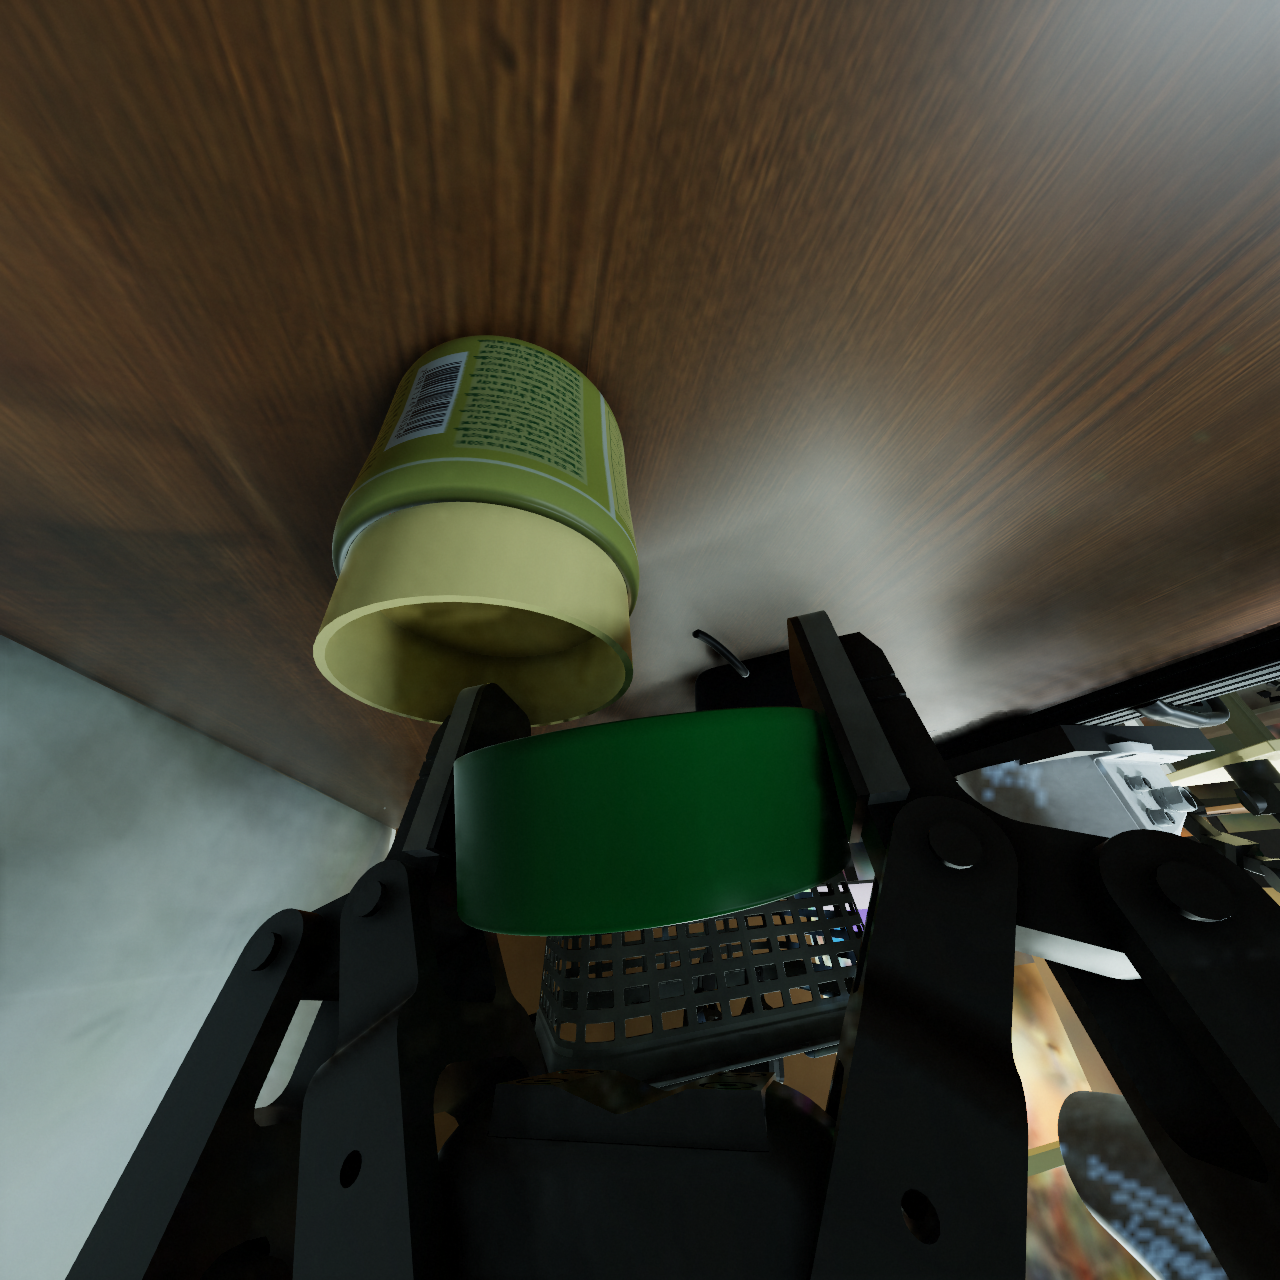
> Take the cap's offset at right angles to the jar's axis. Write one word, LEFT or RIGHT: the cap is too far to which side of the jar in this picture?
RIGHT
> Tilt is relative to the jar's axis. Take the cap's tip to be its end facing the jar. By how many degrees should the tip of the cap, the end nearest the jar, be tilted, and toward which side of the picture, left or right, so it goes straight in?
5° to the right
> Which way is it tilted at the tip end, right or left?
left
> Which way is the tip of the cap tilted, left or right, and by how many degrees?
Left, 5 degrees
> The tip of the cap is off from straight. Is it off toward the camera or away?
toward
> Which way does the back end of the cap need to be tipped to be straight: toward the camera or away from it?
The back end needs to be tipped toward the camera.
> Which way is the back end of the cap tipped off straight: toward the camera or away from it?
The back end is tipped away from the camera.
